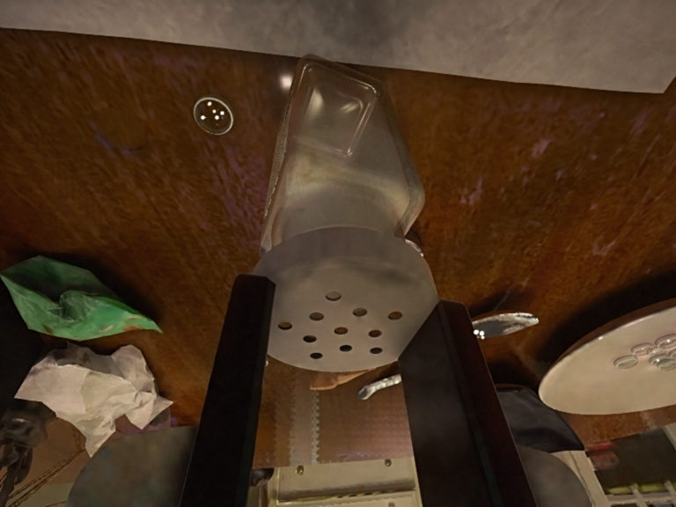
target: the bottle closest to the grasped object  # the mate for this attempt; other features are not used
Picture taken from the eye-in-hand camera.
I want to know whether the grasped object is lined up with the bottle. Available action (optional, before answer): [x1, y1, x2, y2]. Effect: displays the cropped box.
[190, 70, 510, 390]
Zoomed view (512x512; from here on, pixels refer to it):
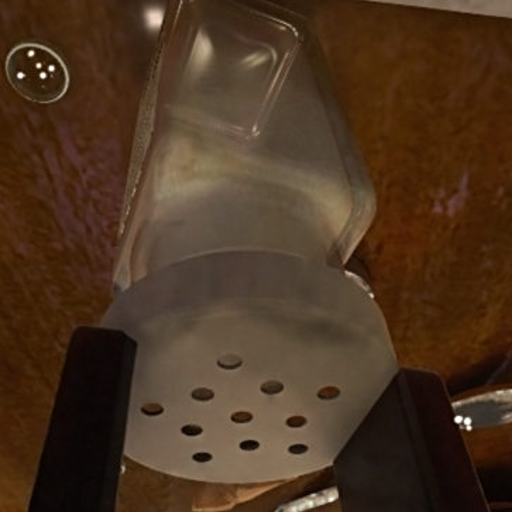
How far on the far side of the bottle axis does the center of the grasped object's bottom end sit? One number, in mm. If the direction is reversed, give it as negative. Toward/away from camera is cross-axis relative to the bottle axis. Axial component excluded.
-8
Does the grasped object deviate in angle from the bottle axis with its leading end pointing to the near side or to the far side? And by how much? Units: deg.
0°
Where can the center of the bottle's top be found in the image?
(240, 333)
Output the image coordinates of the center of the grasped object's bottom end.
(242, 359)
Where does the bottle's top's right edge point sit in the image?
(356, 326)
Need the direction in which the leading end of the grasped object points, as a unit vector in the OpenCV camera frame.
[-0.03, -0.71, 0.70]
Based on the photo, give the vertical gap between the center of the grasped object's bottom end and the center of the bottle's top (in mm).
11
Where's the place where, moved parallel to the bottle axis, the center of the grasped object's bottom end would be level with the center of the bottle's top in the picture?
(238, 300)
